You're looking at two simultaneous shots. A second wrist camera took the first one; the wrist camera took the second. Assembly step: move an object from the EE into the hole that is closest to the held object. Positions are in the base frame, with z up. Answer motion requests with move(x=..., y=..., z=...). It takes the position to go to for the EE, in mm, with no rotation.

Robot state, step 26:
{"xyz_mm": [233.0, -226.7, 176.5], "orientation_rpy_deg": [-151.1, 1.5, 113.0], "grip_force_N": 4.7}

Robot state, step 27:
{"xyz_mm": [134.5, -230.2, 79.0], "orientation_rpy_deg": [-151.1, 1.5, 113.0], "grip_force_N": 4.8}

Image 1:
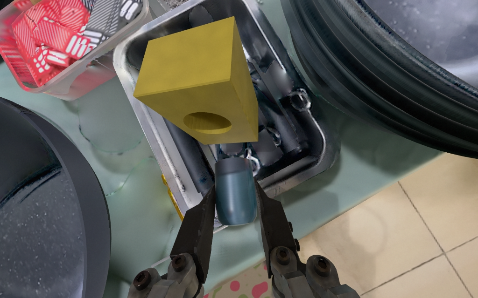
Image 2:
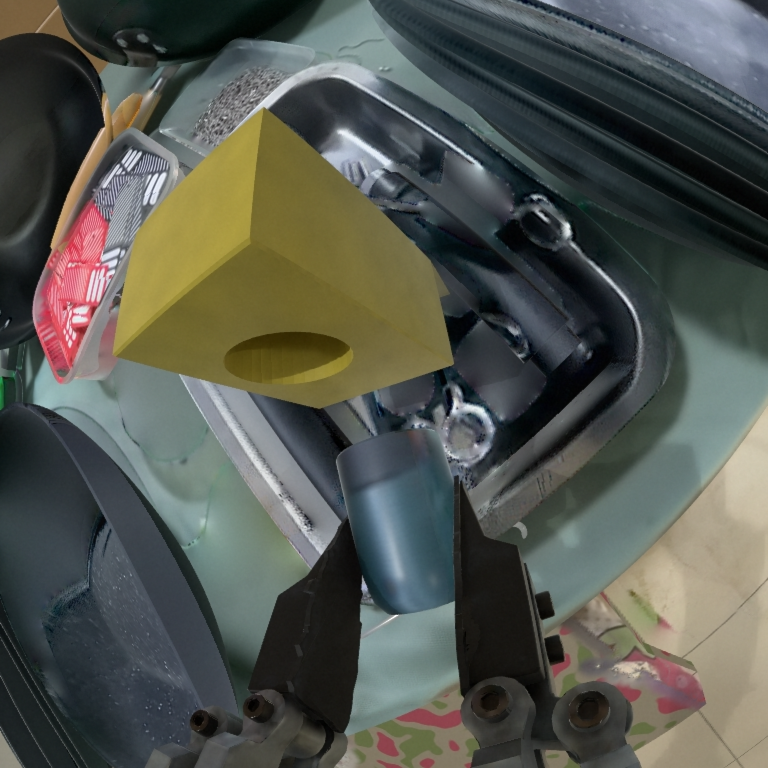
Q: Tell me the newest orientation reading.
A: [-151.1, 1.5, 113.0]
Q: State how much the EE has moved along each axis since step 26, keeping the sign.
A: [-98.5, -3.5, -97.5]
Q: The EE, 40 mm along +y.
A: move(x=134.5, y=-190.2, z=79.0)
